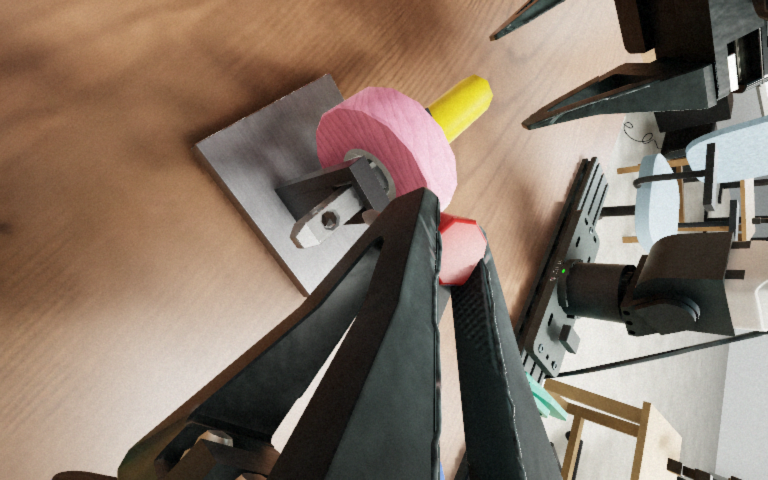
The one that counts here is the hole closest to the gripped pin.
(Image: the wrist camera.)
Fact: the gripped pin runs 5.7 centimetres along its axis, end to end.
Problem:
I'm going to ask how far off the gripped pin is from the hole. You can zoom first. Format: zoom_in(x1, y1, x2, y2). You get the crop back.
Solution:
zoom_in(300, 150, 420, 270)
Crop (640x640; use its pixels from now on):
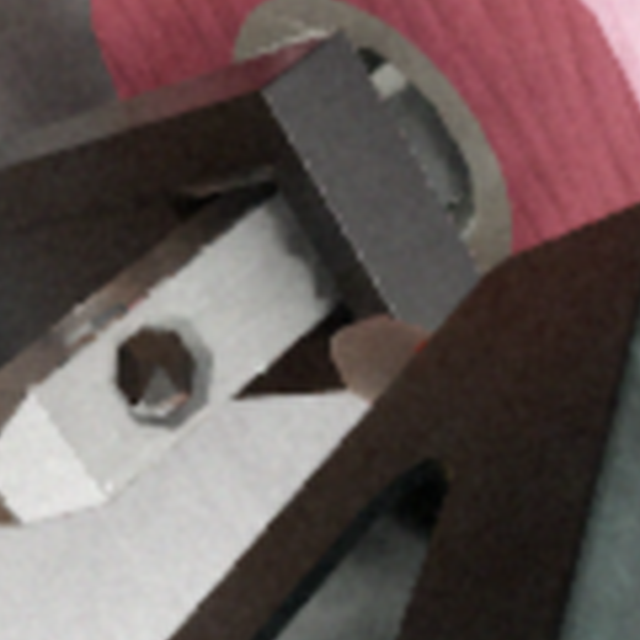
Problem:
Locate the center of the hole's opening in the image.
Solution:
(161, 370)
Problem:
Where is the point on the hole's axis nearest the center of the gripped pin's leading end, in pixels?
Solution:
(350, 351)
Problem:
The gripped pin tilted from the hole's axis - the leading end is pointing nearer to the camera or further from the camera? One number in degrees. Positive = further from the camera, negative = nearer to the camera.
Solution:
15
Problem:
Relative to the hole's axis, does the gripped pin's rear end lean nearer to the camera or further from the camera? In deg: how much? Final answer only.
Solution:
Nearer, 15 degrees
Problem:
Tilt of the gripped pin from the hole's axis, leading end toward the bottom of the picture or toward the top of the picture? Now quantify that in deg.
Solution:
Up, 10 degrees
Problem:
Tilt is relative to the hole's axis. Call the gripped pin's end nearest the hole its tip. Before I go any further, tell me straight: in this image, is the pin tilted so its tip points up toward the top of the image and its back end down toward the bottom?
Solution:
Yes
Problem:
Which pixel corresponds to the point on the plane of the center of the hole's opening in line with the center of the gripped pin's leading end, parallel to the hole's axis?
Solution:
(158, 365)
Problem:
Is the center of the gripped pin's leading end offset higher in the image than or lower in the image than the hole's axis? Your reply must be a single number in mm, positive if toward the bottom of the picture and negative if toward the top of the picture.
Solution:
0
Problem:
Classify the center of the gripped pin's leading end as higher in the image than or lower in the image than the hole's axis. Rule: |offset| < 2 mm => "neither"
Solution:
neither
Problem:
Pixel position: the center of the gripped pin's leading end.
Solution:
(346, 346)
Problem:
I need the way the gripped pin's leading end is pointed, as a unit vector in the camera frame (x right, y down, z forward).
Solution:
[-0.41, -0.21, 0.89]
